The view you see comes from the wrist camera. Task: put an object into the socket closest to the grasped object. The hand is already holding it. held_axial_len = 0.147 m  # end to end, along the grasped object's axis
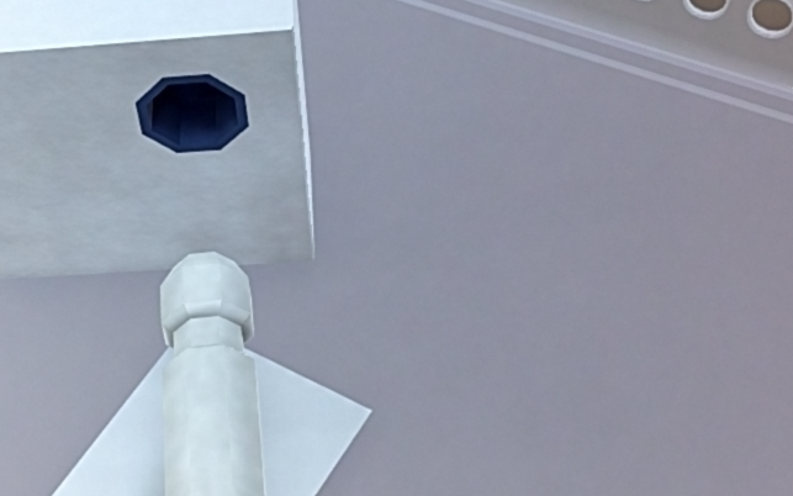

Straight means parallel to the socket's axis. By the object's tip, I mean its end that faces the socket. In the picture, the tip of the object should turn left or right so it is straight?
right
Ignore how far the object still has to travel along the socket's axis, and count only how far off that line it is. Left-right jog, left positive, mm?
2 mm
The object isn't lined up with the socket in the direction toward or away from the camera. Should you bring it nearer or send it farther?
Farther
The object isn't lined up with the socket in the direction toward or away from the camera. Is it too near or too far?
Too near
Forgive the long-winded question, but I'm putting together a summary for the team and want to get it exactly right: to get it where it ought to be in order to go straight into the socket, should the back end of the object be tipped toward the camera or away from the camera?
Away
